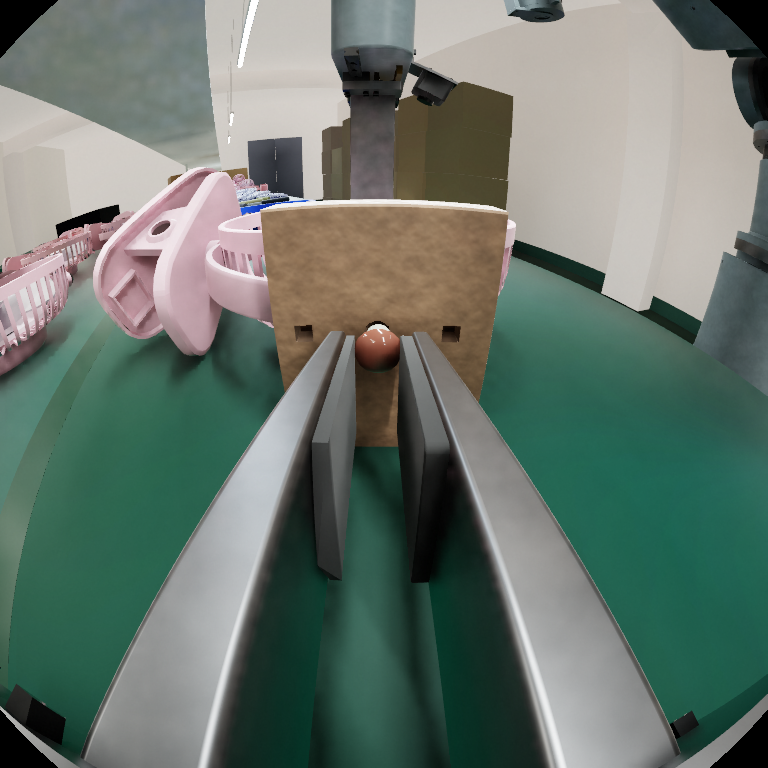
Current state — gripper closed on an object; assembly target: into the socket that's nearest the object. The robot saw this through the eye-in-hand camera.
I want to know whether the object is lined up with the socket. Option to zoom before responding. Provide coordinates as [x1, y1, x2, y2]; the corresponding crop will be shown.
[320, 280, 420, 380]
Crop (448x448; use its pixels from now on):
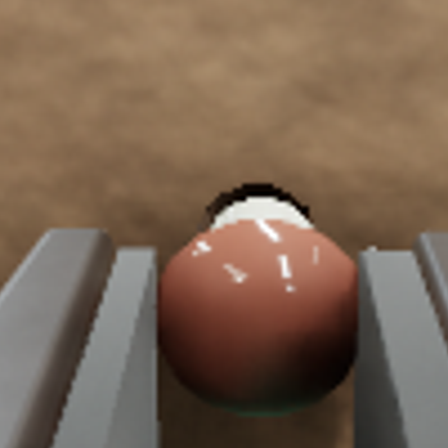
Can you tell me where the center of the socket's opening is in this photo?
[257, 238]
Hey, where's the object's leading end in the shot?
[261, 247]
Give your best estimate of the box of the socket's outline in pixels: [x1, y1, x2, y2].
[198, 185, 316, 290]
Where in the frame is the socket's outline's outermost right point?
[317, 239]
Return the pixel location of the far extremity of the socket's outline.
[256, 291]
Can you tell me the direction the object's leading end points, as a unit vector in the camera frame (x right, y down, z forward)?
[-0.01, -0.57, 0.82]
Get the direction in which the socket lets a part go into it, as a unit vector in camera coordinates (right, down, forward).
[-0.01, -0.57, 0.82]
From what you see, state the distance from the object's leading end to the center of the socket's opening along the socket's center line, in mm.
4 mm
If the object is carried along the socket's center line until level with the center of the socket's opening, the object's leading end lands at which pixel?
[261, 217]
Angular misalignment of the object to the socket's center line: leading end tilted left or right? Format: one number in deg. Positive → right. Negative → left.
0
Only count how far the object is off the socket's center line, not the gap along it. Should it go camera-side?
No.
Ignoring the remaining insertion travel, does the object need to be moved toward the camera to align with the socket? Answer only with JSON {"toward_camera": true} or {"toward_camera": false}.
{"toward_camera": false}
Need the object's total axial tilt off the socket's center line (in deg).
0 degrees
